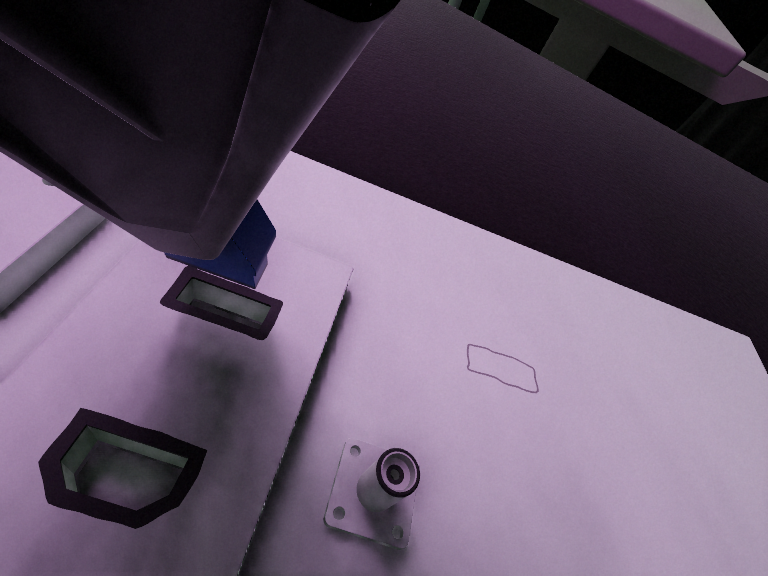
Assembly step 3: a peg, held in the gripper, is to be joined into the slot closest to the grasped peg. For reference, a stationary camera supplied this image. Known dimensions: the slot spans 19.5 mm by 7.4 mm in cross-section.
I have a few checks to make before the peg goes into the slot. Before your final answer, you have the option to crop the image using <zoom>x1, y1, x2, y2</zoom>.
<zoom>100, 190, 320, 410</zoom>
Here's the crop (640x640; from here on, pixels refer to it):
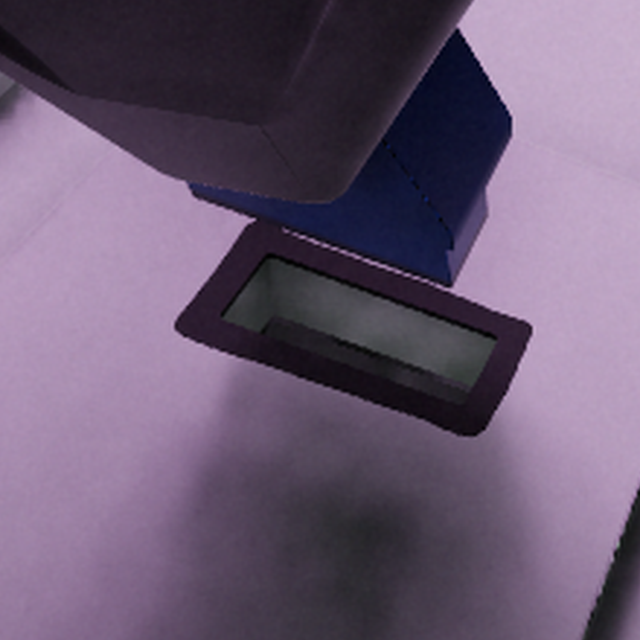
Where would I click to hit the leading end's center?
(344, 206)
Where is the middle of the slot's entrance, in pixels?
(363, 327)
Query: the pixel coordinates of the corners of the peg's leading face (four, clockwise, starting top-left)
(238, 124), (488, 215), (451, 289), (192, 196)
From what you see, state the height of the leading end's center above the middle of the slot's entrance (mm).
13 mm
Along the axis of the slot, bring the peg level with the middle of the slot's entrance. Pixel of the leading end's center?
(345, 317)
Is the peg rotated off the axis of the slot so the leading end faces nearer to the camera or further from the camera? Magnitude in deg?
Further, 13°
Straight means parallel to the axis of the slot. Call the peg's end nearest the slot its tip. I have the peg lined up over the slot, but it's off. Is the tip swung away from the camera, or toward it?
Away from the camera.
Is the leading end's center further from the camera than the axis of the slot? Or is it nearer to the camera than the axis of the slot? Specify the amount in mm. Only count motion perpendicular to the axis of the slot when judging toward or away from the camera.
Further, 1 mm
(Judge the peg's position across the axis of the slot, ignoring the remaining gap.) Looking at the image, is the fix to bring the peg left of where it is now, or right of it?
The fix is to bring it right.
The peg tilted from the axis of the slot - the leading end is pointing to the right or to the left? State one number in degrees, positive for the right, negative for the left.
7
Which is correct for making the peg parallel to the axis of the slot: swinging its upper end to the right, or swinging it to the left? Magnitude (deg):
Right, 7°
